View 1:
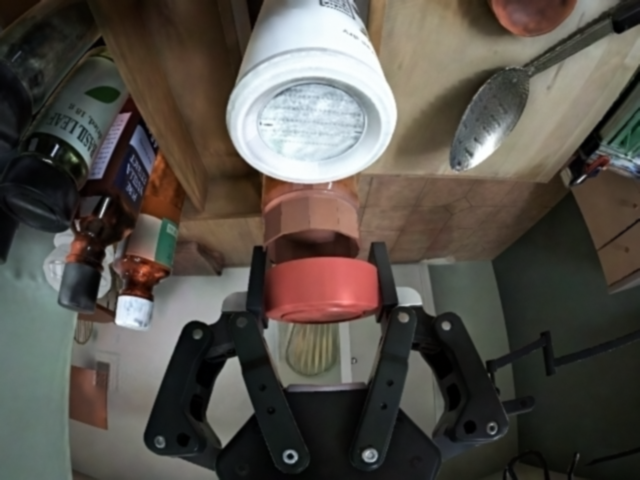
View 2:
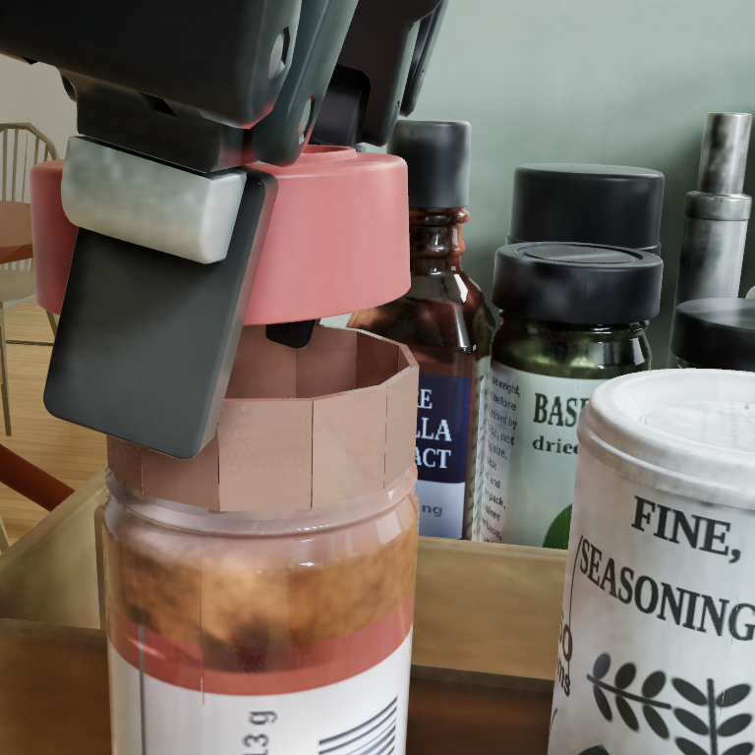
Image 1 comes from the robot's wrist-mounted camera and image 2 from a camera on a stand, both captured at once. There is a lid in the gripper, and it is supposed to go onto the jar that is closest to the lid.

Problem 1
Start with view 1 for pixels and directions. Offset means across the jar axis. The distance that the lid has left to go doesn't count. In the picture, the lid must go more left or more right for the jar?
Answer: More left

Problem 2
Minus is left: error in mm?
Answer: 3.7 mm

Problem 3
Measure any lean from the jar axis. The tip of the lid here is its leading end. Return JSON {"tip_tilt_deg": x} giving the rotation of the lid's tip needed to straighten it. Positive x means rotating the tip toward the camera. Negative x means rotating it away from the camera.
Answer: {"tip_tilt_deg": -2}

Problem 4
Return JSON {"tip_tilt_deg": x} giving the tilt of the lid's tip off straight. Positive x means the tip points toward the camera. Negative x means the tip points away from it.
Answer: {"tip_tilt_deg": 2}

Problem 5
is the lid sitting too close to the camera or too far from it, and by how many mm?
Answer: too far from the camera, 4.6 mm

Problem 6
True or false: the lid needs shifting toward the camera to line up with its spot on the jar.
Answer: True

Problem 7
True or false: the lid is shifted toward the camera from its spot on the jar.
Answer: False
